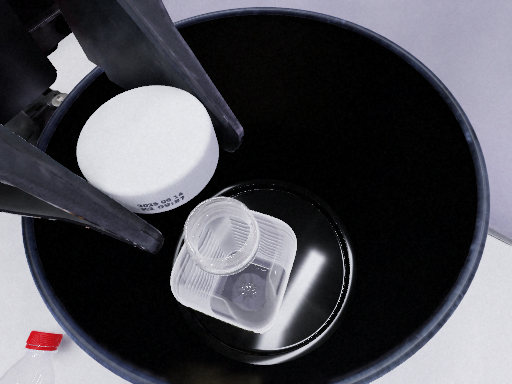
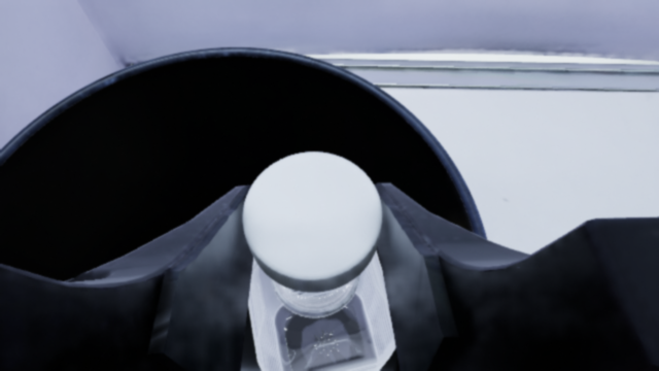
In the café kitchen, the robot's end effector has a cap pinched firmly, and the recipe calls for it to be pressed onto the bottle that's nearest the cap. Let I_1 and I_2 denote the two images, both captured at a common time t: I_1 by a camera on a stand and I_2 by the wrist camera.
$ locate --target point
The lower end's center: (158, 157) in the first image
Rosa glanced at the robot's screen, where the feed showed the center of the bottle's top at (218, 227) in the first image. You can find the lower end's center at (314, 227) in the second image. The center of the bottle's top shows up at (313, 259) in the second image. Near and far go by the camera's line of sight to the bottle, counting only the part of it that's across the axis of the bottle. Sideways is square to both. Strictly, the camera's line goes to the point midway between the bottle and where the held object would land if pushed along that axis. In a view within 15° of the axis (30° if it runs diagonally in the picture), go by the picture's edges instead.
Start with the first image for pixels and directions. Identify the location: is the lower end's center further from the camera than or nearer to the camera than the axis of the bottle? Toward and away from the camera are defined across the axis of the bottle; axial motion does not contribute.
Further
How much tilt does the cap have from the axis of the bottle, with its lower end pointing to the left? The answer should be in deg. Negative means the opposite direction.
0
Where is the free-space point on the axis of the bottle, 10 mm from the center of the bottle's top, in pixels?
(215, 220)
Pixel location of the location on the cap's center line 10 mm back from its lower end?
(146, 138)
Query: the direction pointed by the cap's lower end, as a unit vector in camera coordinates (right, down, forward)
[0.06, 0.44, 0.89]
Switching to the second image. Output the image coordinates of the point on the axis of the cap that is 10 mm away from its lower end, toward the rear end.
(312, 213)
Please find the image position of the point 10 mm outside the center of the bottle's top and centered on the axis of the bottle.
(312, 251)
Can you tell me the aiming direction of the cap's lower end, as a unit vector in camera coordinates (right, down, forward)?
[0.01, 0.46, 0.89]
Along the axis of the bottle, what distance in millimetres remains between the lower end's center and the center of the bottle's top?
60.0 mm
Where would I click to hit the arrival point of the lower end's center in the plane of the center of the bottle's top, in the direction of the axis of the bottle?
(320, 282)
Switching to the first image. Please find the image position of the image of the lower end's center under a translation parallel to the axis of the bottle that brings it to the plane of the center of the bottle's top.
(199, 222)
